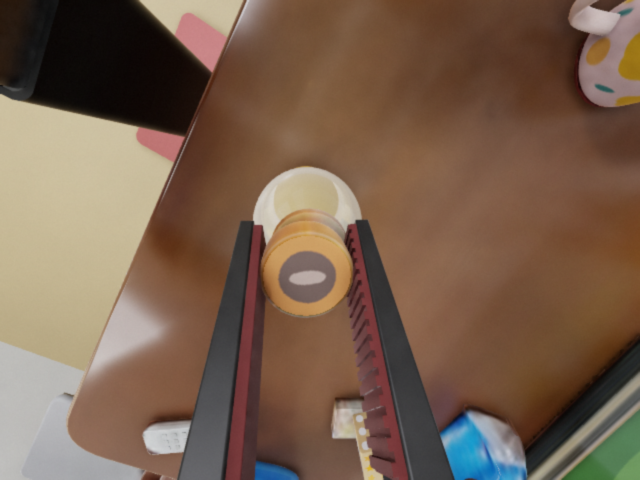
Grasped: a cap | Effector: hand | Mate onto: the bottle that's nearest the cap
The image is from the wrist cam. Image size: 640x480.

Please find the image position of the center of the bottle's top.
[309, 250]
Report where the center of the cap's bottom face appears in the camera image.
[305, 262]
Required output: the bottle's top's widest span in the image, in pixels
77
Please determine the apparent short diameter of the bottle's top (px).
72
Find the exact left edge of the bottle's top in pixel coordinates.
[271, 253]
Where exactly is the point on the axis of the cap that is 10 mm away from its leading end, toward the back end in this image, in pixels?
[307, 273]
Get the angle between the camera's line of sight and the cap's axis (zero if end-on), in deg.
23
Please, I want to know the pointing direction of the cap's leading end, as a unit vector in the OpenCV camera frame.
[-0.09, -0.30, 0.95]
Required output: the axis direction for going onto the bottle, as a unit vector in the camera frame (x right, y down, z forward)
[-0.06, -0.29, 0.96]
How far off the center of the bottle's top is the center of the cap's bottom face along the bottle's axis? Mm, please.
12.9 mm
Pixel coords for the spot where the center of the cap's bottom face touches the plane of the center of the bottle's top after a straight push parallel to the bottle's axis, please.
[305, 250]
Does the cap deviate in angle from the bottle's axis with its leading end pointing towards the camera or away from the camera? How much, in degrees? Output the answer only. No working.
1° towards
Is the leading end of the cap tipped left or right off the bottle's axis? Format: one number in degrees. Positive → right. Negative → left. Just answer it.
-2
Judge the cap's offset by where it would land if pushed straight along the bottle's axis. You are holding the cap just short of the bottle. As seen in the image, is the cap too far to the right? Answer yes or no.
No
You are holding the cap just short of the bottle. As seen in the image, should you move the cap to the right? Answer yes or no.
Yes
